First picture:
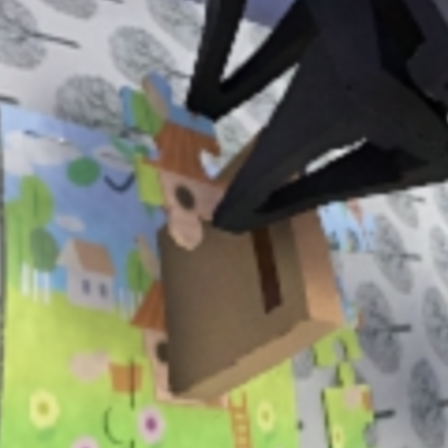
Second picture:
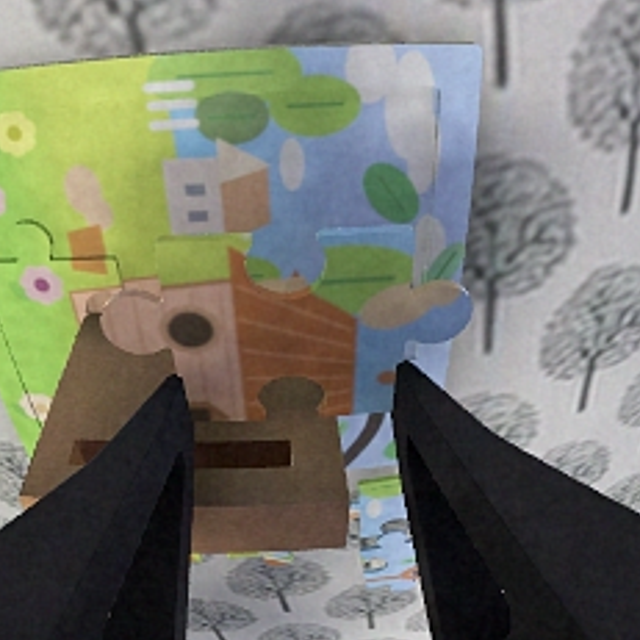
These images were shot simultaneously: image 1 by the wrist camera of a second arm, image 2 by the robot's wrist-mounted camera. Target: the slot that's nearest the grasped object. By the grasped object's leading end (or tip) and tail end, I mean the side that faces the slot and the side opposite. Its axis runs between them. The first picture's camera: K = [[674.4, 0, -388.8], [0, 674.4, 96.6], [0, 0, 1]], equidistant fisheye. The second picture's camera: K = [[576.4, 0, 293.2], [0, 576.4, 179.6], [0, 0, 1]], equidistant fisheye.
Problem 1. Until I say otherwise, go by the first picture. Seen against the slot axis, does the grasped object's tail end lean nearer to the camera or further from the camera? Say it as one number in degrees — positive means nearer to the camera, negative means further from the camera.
0
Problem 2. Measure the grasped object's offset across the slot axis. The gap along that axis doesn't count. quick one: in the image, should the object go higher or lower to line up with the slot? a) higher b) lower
b
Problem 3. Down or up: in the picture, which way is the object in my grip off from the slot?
up
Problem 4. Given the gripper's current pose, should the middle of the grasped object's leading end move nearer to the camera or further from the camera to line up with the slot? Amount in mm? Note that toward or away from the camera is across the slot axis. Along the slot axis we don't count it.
18 mm nearer
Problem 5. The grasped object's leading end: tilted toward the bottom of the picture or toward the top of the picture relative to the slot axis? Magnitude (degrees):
1 degree down
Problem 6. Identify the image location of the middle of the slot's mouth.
(261,239)
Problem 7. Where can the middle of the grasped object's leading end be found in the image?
(223,170)
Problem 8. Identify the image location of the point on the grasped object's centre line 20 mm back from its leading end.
(182,155)
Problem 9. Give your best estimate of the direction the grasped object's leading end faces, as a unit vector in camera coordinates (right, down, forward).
[0.95, 0.26, -0.18]
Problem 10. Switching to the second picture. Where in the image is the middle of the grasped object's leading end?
(291,416)
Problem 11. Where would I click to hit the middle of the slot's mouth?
(178,455)
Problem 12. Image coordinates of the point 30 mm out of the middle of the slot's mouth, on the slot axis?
(155,349)
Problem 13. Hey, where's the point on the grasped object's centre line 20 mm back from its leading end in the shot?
(290,341)
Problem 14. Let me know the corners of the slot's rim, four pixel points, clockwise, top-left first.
(75,438), (290,439), (292,466), (67,464)
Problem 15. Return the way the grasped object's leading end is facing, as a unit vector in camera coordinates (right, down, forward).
[0.01, 0.91, 0.41]
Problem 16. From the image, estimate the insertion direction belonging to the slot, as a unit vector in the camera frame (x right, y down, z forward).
[0.01, 0.92, 0.40]
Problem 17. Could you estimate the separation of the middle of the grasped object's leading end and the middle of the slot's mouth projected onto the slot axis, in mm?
10
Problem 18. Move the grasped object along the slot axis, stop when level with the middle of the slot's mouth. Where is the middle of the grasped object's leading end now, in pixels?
(292,448)
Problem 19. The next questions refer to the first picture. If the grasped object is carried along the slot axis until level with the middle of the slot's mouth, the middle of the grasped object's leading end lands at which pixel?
(244,177)
